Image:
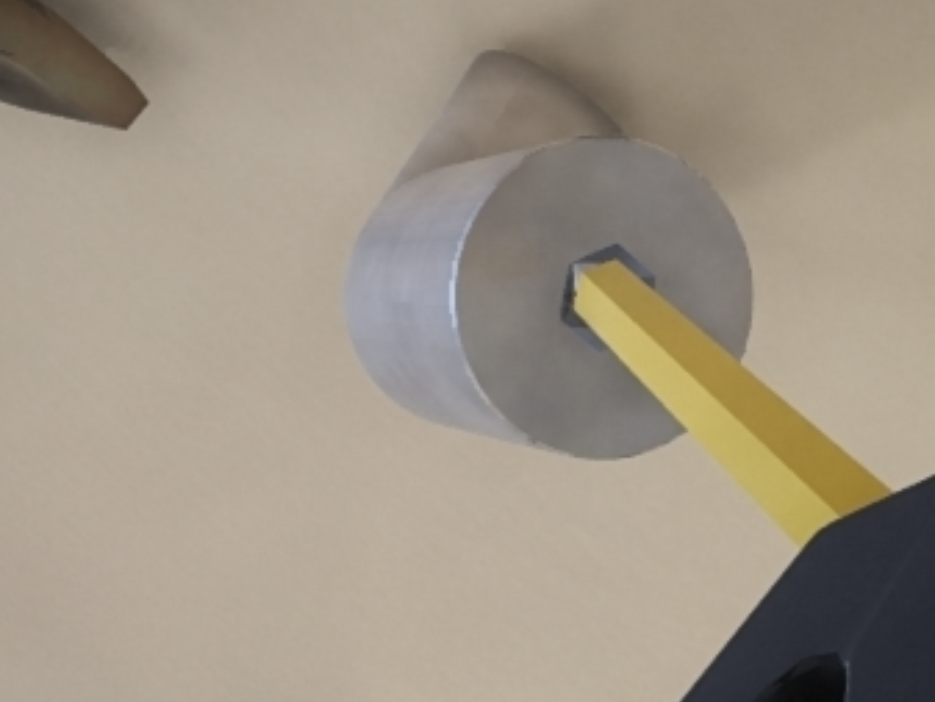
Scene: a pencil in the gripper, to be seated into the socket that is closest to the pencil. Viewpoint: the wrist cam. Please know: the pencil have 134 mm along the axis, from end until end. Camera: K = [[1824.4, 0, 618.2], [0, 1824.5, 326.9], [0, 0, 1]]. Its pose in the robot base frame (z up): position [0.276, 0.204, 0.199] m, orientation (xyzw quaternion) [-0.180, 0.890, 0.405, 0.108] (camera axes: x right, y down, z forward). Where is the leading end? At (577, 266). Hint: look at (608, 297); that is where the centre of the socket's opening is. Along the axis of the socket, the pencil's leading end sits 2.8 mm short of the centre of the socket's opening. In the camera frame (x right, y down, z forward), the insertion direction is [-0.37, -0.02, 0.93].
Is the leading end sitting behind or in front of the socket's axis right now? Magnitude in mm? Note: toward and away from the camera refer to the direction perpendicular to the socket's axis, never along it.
5 mm in front
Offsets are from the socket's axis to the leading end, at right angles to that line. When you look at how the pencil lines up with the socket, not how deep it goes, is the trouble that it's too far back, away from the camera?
No
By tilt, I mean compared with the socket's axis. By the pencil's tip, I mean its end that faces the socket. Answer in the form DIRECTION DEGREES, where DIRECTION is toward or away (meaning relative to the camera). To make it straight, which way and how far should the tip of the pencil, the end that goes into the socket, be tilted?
toward 9
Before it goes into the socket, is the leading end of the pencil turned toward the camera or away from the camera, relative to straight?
away
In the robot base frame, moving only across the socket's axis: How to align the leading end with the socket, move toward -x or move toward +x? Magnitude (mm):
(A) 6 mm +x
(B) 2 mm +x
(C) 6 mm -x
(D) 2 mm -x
C
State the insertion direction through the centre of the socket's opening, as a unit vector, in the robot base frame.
[0.39, 0.78, -0.49]
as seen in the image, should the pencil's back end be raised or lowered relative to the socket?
it should be raised.
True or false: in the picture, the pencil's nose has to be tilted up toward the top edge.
False
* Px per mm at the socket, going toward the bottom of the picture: 8.7
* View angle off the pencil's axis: 16°
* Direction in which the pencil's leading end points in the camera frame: [-0.22, -0.22, 0.95]
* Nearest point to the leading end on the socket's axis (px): (617, 297)
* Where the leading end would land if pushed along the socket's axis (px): (568, 266)
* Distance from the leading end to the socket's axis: 6 mm
